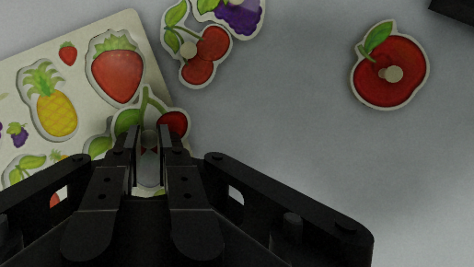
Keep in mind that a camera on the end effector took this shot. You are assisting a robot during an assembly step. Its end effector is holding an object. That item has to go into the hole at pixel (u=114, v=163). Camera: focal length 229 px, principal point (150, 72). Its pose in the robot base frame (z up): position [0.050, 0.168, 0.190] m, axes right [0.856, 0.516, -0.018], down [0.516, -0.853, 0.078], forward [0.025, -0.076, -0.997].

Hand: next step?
Move the object 20 mm left and 36 mm away from the camera. Then push it straight in.
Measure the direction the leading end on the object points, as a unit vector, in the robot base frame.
[0.00, -0.01, -1.00]
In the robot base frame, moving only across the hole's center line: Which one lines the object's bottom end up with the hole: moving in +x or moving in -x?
-x
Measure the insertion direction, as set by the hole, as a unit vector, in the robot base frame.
[0.00, 0.00, -1.00]
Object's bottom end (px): (147, 137)
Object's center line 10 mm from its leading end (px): (146, 142)
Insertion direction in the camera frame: [0.02, -0.08, 1.00]
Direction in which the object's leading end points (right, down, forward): [0.01, -0.07, 1.00]
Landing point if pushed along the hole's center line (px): (148, 127)
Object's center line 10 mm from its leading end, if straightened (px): (146, 142)
